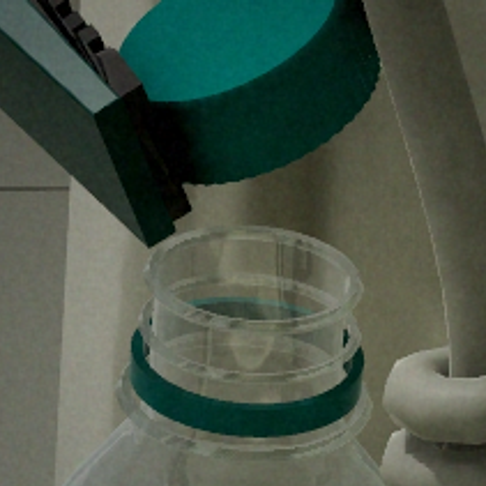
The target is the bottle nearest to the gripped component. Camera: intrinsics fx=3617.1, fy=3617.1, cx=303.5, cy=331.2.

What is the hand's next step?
Swing the gripped component's upper end 25.6° right and 9.1° away from the camera, pivoting on its bottom. Shift the gripped component 1 mm right and 3 mm towards the camera. Then push it straight on.
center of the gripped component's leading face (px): [261, 104]
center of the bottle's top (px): [254, 272]
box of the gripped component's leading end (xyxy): [143, 25, 381, 185]
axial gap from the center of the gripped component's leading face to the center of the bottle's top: 22 mm
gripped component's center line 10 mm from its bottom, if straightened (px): [267, 30]
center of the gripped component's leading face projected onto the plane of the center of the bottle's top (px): [249, 260]
